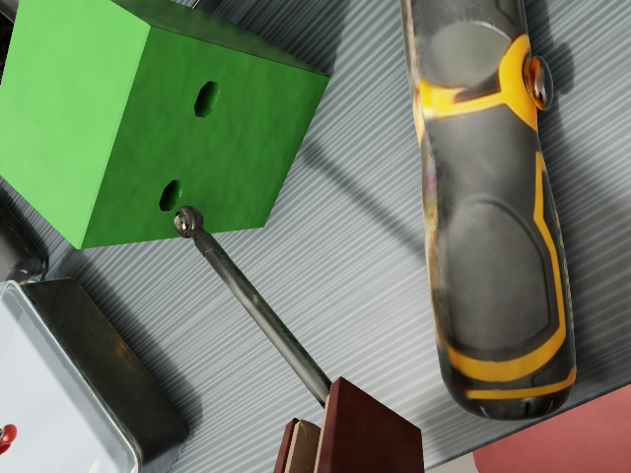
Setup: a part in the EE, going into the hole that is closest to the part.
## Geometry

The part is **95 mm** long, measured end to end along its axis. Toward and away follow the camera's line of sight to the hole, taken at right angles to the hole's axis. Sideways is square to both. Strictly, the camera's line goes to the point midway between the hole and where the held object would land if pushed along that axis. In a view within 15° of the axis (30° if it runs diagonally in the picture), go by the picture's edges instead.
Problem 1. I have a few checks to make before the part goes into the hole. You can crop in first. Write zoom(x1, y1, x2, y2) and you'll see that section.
zoom(110, 120, 300, 310)
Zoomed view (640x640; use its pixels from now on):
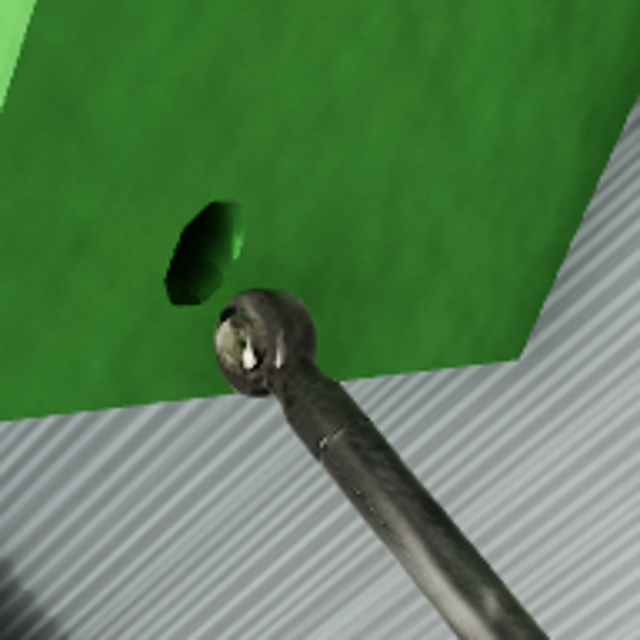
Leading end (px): [236, 307]
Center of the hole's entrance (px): [206, 254]
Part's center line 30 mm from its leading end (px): [429, 549]
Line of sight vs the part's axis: 55 deg
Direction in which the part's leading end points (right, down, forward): [-0.62, -0.67, 0.41]
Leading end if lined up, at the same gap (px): [251, 289]
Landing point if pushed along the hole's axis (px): [191, 271]
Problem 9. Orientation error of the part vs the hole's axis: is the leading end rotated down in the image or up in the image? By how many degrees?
Up, 10 deg
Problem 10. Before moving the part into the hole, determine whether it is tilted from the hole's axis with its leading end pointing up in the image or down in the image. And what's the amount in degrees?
Up, 10 deg
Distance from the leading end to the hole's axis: 2.0 mm
